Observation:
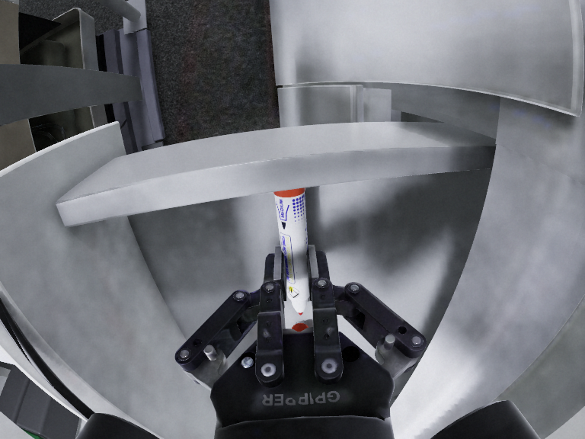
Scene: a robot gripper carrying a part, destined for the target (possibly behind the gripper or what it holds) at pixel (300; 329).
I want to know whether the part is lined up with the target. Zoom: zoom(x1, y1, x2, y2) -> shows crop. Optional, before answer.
zoom(260, 270, 360, 370)
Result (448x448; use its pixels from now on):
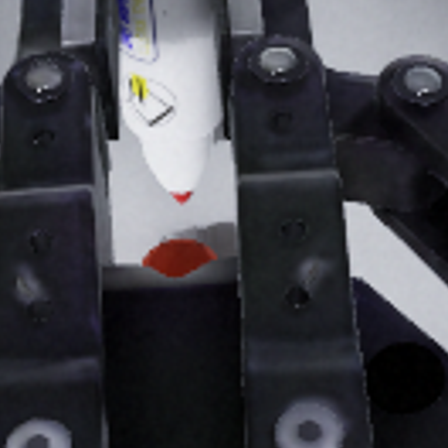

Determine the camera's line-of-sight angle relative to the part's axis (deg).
39 degrees

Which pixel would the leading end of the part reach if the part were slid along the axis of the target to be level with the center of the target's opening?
x=188, y=277

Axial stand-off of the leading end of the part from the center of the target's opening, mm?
25.7 mm

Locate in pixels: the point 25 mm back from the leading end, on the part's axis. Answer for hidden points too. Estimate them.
x=175, y=118

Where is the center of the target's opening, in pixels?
x=179, y=268

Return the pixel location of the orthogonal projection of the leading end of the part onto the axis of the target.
x=173, y=193

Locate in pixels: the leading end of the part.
x=182, y=202

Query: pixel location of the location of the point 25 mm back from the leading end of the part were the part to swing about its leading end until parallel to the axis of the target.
x=176, y=117

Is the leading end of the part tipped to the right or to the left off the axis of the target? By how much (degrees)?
0 degrees

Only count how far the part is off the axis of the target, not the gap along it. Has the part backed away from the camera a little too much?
No

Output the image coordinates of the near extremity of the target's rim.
x=182, y=295

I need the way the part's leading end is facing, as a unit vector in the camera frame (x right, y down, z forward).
[0.08, 0.86, 0.50]

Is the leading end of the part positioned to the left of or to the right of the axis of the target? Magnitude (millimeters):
Right, 1.8 mm

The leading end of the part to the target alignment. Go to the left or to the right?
Left
